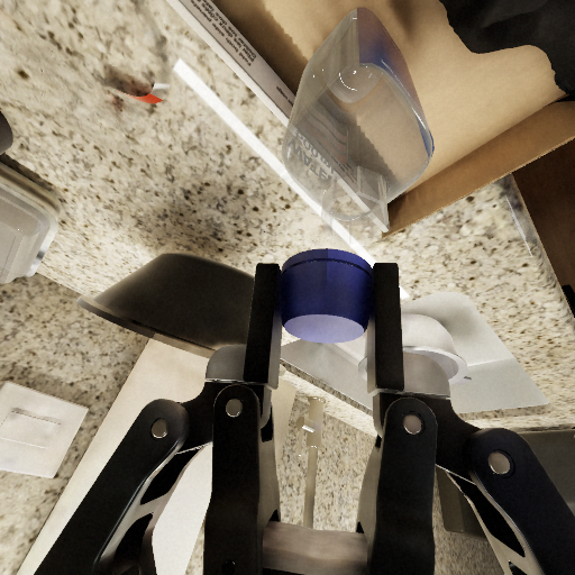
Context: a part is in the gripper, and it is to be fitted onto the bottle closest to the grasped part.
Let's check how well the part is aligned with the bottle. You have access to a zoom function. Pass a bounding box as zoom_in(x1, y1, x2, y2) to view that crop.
zoom_in(240, 130, 470, 360)
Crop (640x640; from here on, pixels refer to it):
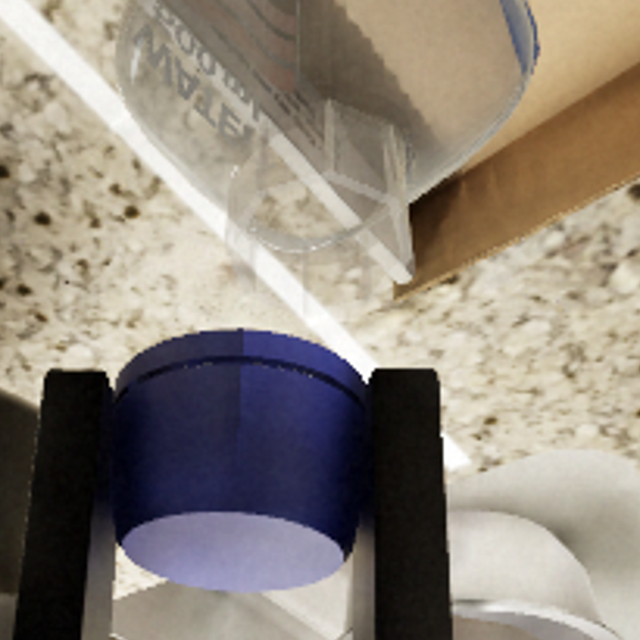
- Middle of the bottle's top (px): (317, 251)
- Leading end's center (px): (238, 395)
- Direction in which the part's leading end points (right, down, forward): [0.10, -0.88, 0.47]
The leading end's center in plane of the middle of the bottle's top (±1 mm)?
No
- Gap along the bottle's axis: 25.2 mm
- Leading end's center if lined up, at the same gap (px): (317, 385)
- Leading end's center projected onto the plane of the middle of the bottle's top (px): (248, 264)
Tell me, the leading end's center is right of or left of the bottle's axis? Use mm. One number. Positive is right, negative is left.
-9.6
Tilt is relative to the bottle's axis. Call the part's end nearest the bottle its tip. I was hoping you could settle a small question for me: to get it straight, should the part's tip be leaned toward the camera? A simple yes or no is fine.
No
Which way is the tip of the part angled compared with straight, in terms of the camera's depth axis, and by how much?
Toward the camera, 10°
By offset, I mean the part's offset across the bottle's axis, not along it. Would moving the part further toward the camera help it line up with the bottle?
Yes
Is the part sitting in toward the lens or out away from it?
out
